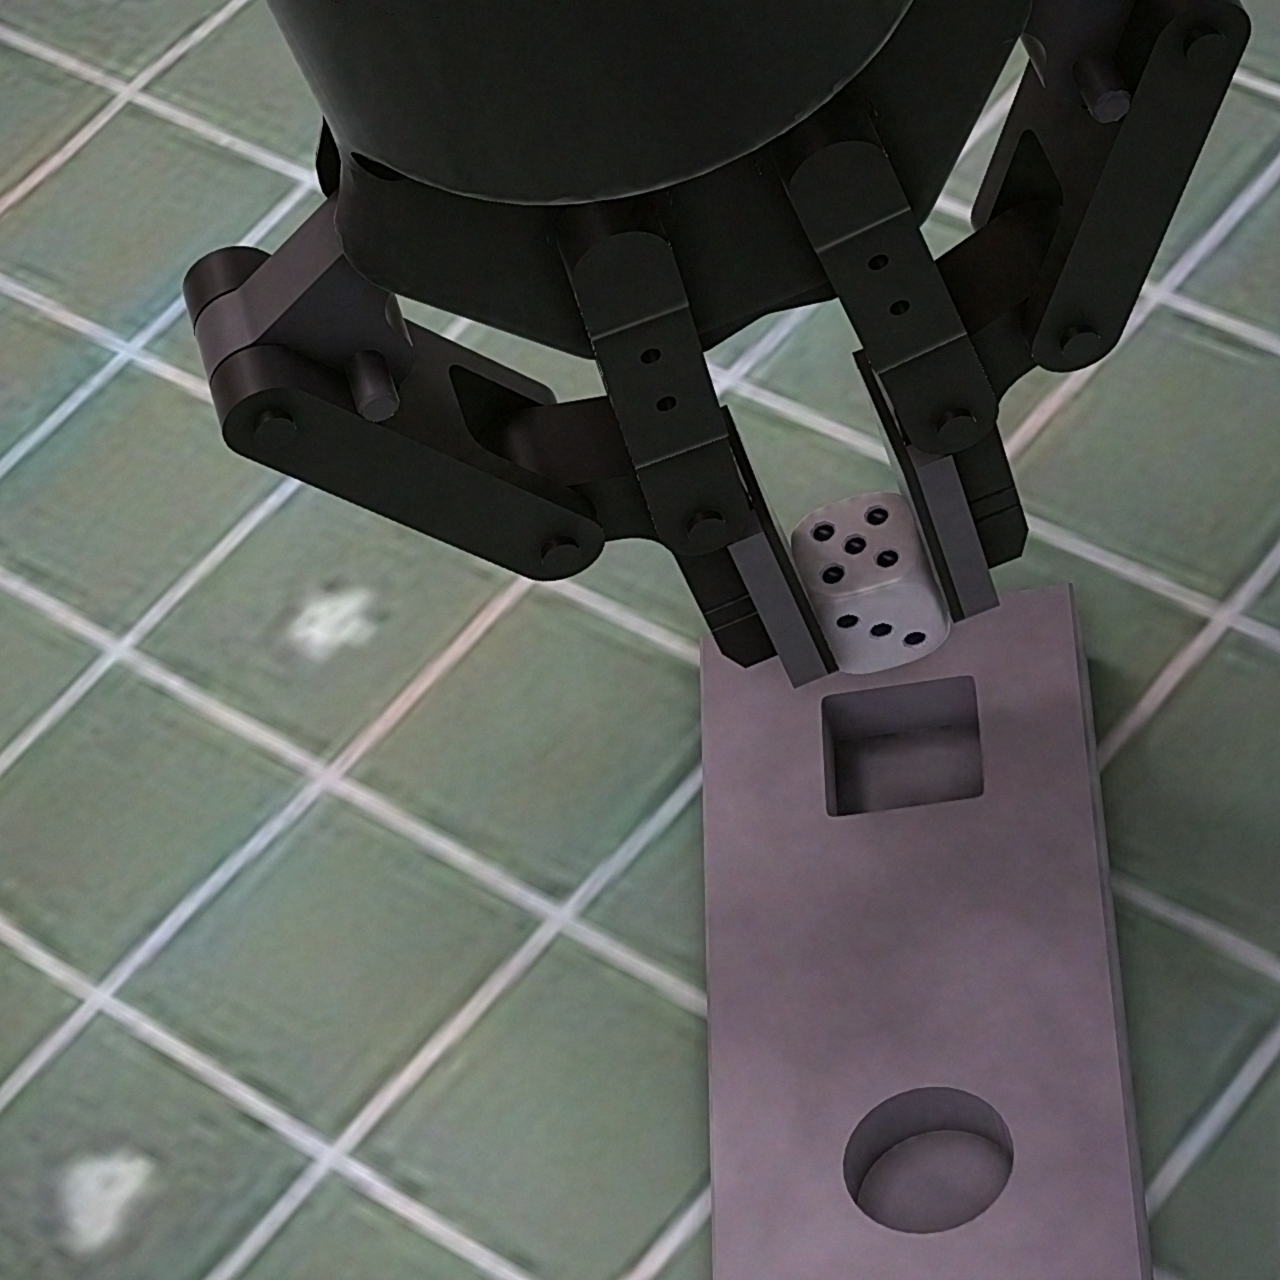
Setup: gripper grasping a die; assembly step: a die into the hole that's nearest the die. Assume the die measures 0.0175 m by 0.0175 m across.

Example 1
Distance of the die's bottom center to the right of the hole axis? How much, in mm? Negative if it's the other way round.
2.3

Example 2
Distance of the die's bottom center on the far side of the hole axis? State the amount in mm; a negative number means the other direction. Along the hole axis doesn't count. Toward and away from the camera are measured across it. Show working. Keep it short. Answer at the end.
Bottom at (885, 620), hole at (901, 745)
Gap along the axis ≈ 22.3 mm
Pushed straight in, it lands at (911, 721)
Its miss has a component of 20.1 px further from the camera
Scale that way ≈ 5.42 px/mm
Offset = 20.1 / 5.42 = 3.7 mm
So: 3.7

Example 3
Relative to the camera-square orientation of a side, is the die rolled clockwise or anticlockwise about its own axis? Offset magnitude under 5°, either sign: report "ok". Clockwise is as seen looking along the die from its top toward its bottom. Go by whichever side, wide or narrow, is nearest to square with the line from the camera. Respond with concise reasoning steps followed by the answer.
Across its bottom, its midline runs from (825, 639) to (946, 602)
Square to the camera, that would run from (827, 644) to (944, 597)
So it's rolled about 7° clockwise
So: clockwise

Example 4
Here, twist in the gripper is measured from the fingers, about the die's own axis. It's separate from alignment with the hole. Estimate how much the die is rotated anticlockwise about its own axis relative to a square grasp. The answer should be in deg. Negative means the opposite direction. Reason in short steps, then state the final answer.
Across its bottom, its midline runs from (825, 639) to (946, 602)
Square in the fingers, that would run from (827, 644) to (944, 596)
So it's rolled about 7° clockwise
So: -7

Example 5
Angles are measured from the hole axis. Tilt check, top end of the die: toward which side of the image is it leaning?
Left

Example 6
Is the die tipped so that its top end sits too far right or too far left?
left

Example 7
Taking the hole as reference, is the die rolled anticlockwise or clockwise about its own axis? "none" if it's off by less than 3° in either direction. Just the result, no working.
anticlockwise

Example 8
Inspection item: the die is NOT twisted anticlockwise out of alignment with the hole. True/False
False

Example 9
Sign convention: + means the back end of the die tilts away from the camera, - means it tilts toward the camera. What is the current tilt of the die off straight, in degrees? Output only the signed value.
-2

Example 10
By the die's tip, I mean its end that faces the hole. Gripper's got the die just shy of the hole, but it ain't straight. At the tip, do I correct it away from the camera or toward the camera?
Toward
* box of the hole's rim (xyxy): [820, 673, 985, 818]
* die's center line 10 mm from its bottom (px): (868, 577)
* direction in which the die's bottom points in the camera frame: [0.29, 0.58, 0.76]
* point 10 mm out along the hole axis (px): (889, 700)
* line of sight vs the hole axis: 40°
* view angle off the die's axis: 39°
